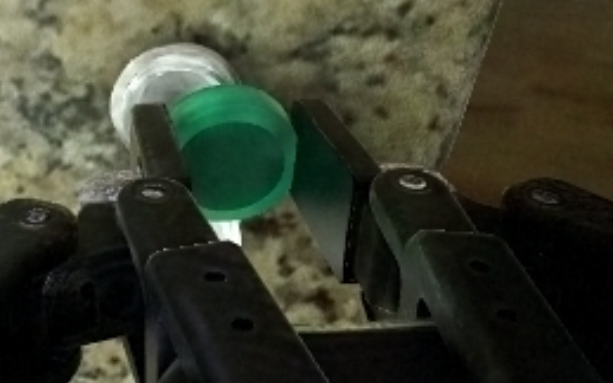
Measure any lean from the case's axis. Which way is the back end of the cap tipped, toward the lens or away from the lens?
Away from the lens

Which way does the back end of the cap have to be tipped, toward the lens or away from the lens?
Toward the lens

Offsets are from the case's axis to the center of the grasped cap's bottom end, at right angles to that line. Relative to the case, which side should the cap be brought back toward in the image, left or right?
Left

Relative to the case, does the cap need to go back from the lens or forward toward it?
Forward toward the lens, 4 mm.

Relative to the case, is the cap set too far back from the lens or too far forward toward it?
Too far back from the lens, 4 mm.

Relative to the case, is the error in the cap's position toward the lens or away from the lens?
Away from the lens
